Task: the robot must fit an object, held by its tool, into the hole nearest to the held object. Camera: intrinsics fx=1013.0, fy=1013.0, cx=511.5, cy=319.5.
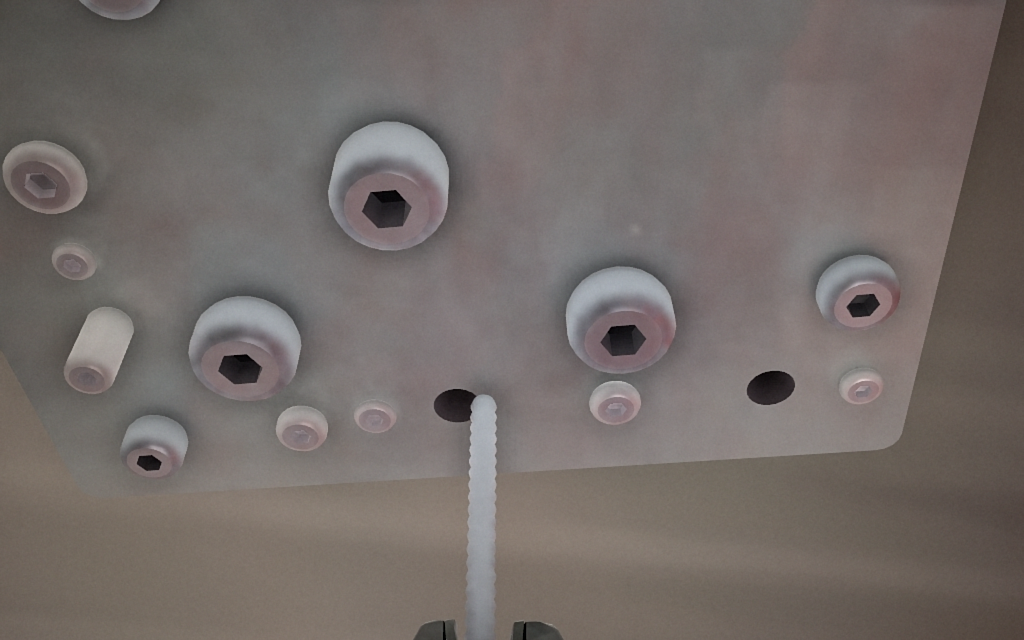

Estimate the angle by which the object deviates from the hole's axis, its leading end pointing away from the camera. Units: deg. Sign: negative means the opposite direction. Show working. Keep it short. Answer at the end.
Leading end at x=483, y=402
30 mm back along its center line: x=480, y=602
If it were straight, that would be at x=482, y=605
The difference has a component of 3.1 px nearer to the camera
At about 5.54 px/mm, that's 3.1 / 5.54 = 0.6 mm
Its tail end leans asin(0.6 / 30) = 1° that way, so its leading end points further from the camera
Answer: 1
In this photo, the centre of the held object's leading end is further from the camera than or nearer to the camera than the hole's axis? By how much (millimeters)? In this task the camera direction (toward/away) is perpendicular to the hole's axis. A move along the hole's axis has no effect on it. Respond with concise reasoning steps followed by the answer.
Leading end at x=483, y=402, hole at x=457, y=405
Gap along the axis ≈ 1.6 mm
Pushed straight in, it lands at x=483, y=393
Its miss has a component of 13.1 px nearer to the camera
Scale that way ≈ 5.49 px/mm
Offset = 13.1 / 5.49 = 2.4 mm
Answer: nearer, 2.4 mm
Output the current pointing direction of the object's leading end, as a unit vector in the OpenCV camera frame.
[-0.01, -0.63, 0.77]
